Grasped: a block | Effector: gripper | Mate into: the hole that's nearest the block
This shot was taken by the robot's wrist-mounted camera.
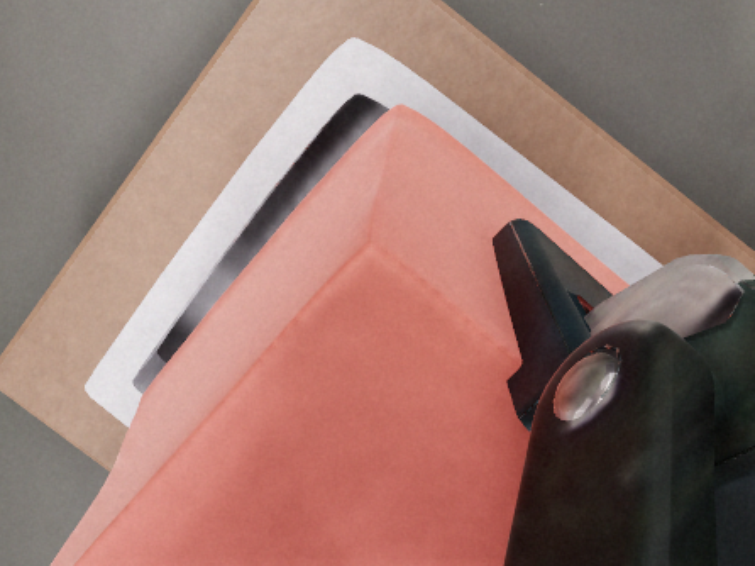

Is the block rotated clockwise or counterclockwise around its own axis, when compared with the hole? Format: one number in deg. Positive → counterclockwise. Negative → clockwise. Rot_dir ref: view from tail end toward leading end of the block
-2.5

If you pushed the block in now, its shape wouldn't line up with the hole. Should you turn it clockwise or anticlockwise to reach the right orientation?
Turn it anticlockwise.

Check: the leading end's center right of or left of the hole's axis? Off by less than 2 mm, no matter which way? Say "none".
right

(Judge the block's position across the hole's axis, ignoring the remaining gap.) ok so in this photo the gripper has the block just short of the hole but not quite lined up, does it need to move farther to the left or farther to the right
farther to the left

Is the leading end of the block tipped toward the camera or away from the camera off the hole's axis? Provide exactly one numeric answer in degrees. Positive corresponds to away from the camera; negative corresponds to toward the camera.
-4.6

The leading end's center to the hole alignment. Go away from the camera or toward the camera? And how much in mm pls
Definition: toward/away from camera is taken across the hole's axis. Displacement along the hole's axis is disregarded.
away, 0.3 mm
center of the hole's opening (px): [380, 351]
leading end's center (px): [409, 377]
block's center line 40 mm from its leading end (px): [403, 539]
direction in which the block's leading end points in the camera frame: [0.11, -0.29, 0.95]
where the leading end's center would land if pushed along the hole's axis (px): [409, 351]
